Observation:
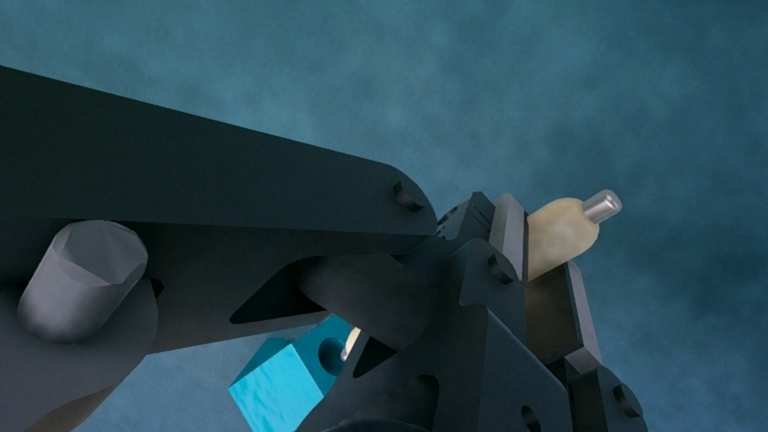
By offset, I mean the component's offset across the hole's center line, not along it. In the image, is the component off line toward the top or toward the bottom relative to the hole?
Toward the bottom

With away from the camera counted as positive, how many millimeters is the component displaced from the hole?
-6 mm

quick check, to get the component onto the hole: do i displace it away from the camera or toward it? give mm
away from the camera, 6 mm

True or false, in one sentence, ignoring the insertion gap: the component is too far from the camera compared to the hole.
False, it is not too far from the camera.
